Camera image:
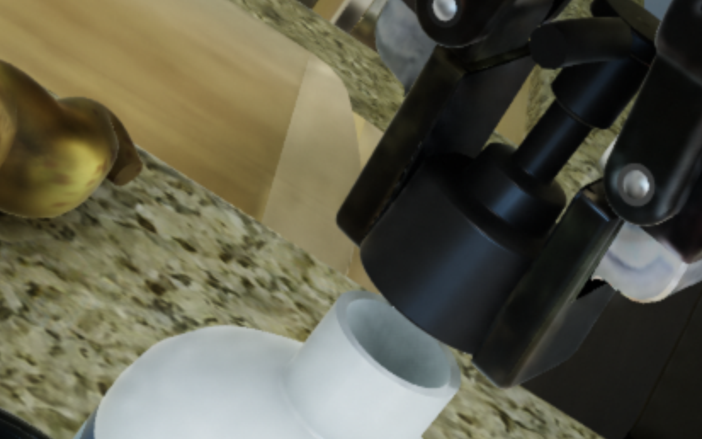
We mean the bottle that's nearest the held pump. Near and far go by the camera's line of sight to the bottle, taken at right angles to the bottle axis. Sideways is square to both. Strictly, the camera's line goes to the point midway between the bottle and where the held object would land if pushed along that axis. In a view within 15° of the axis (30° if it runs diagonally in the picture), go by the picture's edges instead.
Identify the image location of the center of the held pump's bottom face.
(430, 297)

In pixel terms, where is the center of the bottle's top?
(399, 342)

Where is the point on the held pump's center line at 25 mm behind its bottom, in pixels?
(525, 176)

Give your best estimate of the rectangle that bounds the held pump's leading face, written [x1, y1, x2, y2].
[357, 238, 502, 359]

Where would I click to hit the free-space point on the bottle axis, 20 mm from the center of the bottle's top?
(469, 251)

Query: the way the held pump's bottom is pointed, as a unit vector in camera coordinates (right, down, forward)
[-0.56, 0.74, 0.37]

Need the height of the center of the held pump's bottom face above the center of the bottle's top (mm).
11 mm

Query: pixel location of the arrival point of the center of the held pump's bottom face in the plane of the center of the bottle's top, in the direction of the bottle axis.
(392, 347)

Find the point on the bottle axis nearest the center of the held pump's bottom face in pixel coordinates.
(437, 293)

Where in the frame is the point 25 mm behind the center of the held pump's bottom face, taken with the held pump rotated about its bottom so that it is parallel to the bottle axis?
(522, 179)

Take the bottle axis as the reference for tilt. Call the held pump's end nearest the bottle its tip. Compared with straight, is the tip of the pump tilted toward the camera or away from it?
The tip is tilted 4° toward the camera.

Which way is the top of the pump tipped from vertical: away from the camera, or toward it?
away

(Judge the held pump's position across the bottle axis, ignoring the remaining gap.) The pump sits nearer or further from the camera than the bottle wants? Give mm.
Nearer, 3 mm.

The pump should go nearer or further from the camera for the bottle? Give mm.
Further, 3 mm.
